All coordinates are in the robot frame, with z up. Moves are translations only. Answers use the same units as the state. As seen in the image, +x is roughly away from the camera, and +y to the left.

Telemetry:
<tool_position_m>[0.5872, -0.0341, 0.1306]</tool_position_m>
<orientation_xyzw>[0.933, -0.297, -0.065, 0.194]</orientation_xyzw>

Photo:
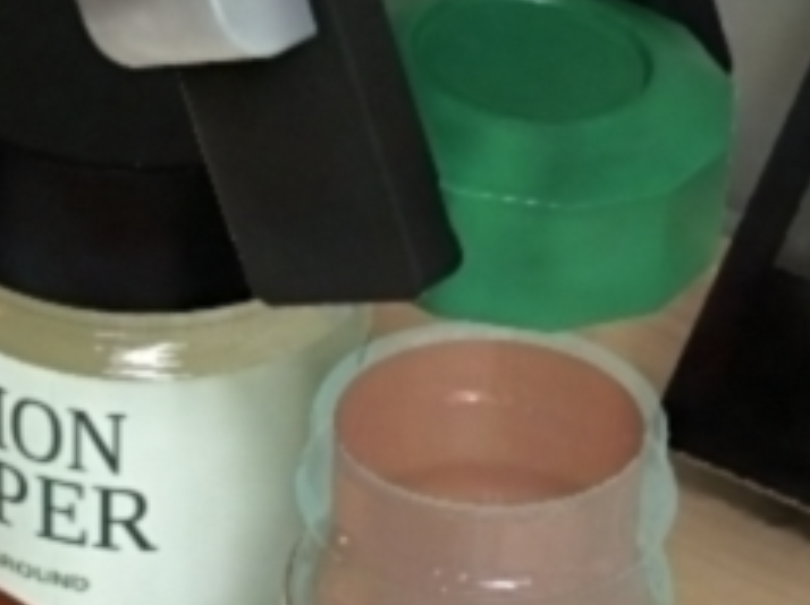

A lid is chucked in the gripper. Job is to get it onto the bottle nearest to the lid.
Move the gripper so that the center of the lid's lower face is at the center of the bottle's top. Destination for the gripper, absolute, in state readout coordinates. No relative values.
[0.5894, -0.0333, 0.1054]
